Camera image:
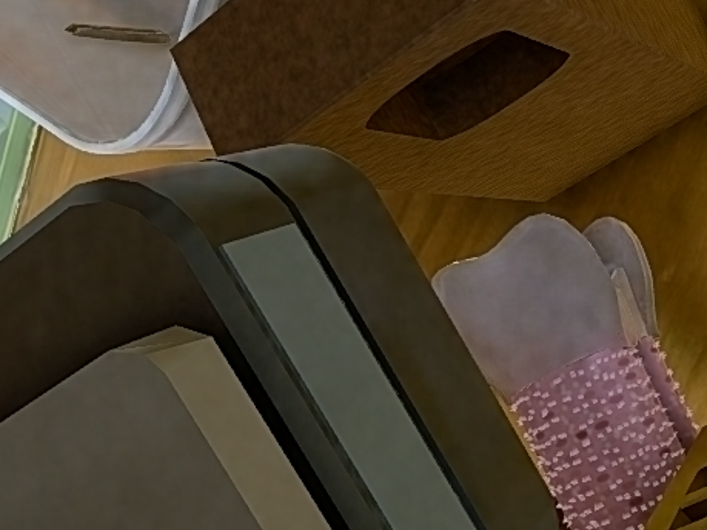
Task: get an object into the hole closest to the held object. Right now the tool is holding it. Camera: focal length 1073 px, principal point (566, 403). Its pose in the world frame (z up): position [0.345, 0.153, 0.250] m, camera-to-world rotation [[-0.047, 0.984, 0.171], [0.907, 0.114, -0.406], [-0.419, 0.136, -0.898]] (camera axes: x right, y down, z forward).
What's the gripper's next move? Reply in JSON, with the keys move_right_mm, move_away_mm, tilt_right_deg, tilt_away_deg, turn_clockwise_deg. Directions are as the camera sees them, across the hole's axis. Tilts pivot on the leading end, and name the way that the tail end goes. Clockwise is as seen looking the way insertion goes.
{"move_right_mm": 2.4, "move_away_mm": 2.0, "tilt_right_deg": 0, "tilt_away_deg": 0, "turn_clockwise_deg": -1}

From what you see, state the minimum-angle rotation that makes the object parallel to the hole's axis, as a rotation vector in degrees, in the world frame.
[0, -1, 0]

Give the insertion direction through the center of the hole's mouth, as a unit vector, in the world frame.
[-0.86, -0.50, 0.00]

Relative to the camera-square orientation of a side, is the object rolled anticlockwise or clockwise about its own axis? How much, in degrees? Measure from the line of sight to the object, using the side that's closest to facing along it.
Anticlockwise, 23°

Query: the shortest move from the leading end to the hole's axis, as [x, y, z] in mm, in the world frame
[-0.7, 1.2, -2.8]

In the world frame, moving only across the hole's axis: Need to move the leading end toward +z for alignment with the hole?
No
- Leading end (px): (524, 242)
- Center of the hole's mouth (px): (470, 90)
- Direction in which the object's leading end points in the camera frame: [-0.42, -0.91, 0.05]
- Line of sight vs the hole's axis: 70°

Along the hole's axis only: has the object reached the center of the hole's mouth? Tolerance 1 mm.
No
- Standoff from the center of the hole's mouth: 0.0274 m
